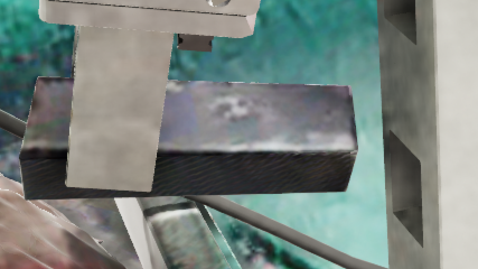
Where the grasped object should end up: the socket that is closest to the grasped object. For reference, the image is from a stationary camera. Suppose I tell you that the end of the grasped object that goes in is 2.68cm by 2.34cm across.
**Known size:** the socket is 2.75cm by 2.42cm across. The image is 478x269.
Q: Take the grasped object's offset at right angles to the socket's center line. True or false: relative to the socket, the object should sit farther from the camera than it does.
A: False
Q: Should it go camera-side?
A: Yes.
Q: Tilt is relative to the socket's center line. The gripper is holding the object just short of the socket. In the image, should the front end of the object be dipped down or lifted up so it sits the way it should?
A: up
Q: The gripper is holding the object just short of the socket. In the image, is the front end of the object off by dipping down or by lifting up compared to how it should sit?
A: down
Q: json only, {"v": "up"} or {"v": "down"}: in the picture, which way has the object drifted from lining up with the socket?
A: {"v": "up"}
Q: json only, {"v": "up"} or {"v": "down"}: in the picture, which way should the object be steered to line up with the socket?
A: {"v": "down"}
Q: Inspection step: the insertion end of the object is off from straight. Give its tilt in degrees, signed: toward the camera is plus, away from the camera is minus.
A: 8°
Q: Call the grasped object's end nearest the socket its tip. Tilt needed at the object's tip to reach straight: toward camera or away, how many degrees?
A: Away, 8°
